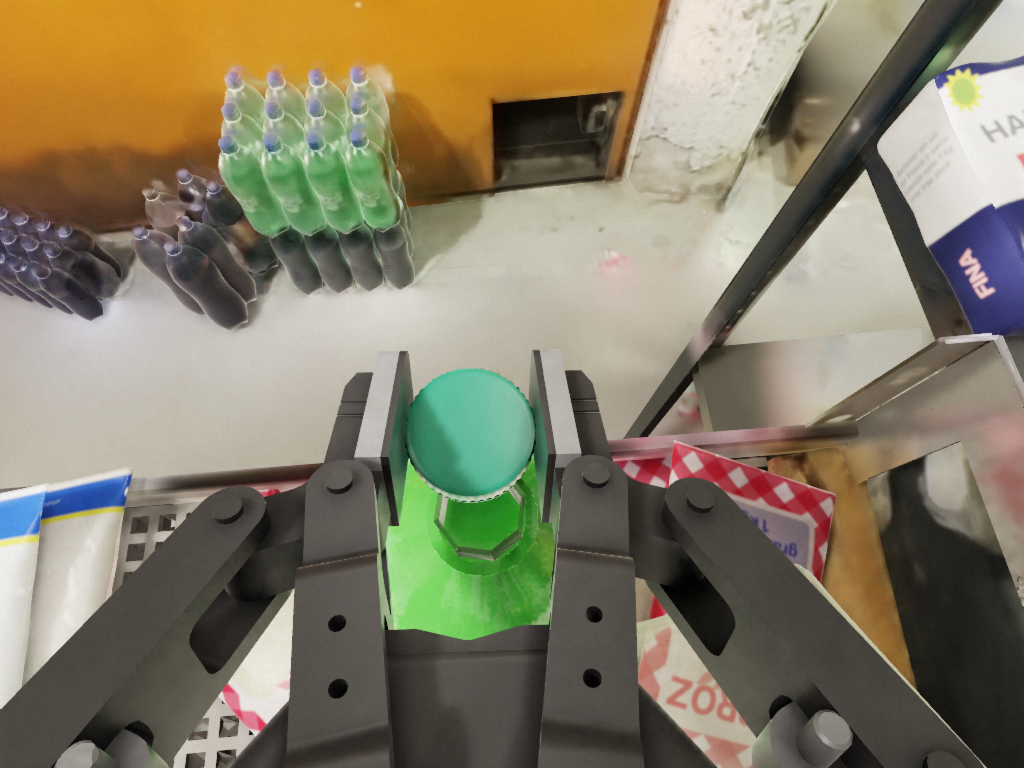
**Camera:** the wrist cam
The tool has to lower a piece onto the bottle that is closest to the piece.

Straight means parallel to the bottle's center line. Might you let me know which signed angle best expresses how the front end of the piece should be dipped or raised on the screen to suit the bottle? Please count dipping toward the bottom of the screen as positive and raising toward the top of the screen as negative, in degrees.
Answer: +9°
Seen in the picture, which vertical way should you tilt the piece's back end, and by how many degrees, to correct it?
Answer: Up, 9°
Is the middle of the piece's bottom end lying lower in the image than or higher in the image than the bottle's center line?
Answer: Higher
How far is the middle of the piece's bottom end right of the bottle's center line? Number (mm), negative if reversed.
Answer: -1.8
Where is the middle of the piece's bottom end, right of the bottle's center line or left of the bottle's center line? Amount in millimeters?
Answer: Left, 1.8 mm
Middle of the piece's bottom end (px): (471, 440)
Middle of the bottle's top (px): (480, 508)
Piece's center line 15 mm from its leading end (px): (470, 431)
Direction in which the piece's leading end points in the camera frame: [-0.05, 0.23, 0.97]
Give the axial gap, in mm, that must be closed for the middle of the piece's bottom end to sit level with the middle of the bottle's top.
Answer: Unclear from nearly end-on: roughly 7 to 25 mm. A look from the side would help.
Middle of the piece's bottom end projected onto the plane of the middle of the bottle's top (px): (475, 457)
